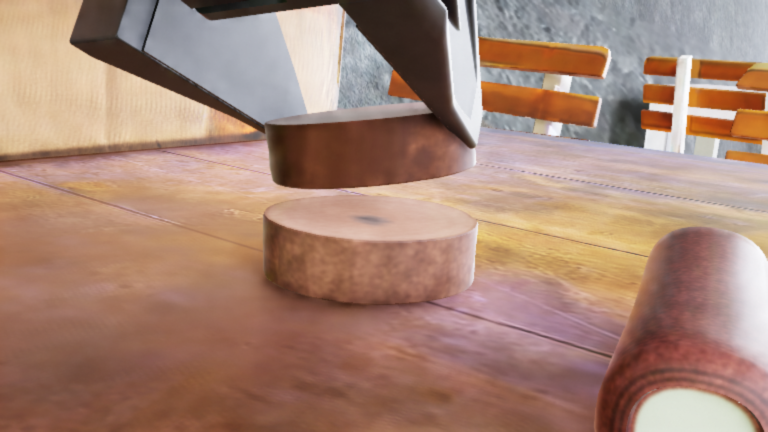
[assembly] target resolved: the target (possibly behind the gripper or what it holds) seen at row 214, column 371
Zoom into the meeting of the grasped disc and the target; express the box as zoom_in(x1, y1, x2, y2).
zoom_in(180, 10, 570, 400)
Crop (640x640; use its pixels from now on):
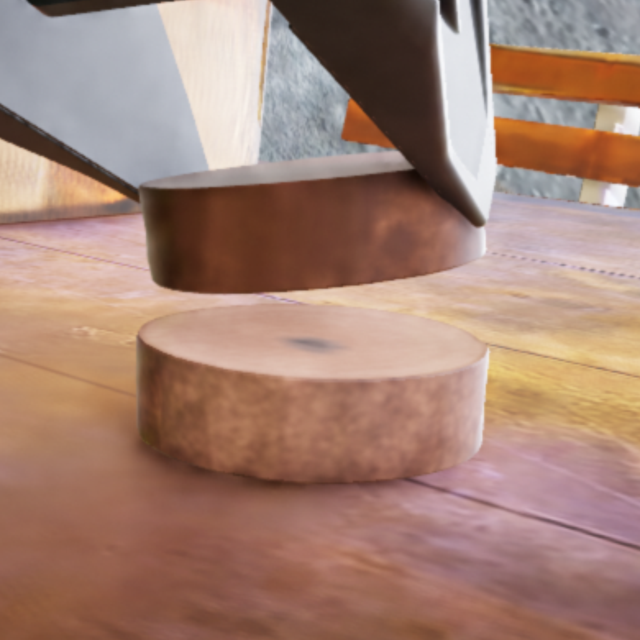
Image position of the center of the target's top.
(314, 336)
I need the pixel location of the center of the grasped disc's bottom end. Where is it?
(321, 262)
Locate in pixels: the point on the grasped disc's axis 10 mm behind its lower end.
(316, 211)
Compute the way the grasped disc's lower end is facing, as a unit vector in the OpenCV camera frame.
[0.09, 0.98, 0.20]
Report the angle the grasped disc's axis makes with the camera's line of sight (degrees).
82 degrees
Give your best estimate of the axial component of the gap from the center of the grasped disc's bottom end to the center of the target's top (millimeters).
15 mm
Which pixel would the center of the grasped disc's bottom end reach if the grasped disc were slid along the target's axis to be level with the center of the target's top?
(317, 335)
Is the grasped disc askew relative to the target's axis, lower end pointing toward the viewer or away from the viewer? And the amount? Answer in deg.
Toward, 1 degree
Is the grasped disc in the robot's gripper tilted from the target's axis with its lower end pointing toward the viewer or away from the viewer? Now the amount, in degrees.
Toward, 1 degree
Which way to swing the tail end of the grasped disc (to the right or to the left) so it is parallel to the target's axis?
Right
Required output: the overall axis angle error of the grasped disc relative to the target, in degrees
9 degrees
